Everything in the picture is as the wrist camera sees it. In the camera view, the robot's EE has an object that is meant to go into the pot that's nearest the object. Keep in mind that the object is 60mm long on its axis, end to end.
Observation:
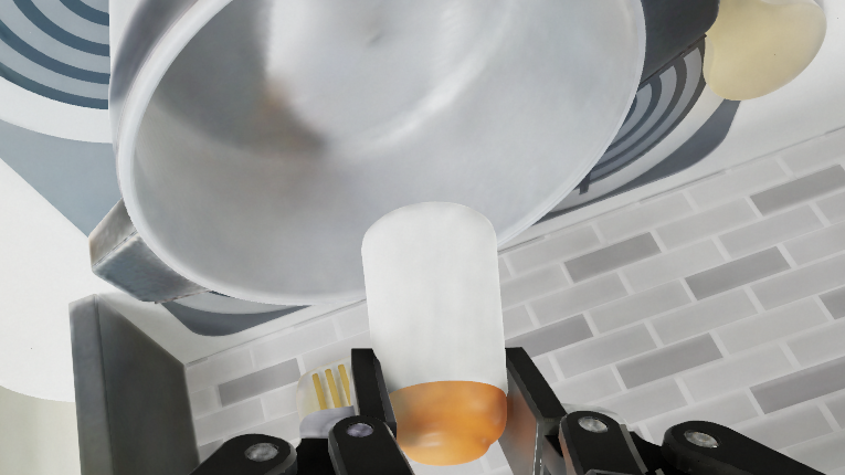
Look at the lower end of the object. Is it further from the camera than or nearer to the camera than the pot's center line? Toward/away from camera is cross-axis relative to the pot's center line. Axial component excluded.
further

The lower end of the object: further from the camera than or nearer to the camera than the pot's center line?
further

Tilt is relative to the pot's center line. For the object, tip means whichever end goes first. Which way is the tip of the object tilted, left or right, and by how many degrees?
Right, 14 degrees

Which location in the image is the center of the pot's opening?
(391, 166)

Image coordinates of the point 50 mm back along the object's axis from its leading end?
(443, 418)

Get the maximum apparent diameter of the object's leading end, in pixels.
128 px

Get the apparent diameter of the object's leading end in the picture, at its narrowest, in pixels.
68 px

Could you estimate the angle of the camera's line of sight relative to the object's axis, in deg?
58 deg

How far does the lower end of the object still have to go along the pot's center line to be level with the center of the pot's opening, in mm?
7.6 mm

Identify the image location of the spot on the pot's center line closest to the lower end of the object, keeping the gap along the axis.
(400, 190)

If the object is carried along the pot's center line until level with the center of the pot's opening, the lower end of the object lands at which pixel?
(418, 212)
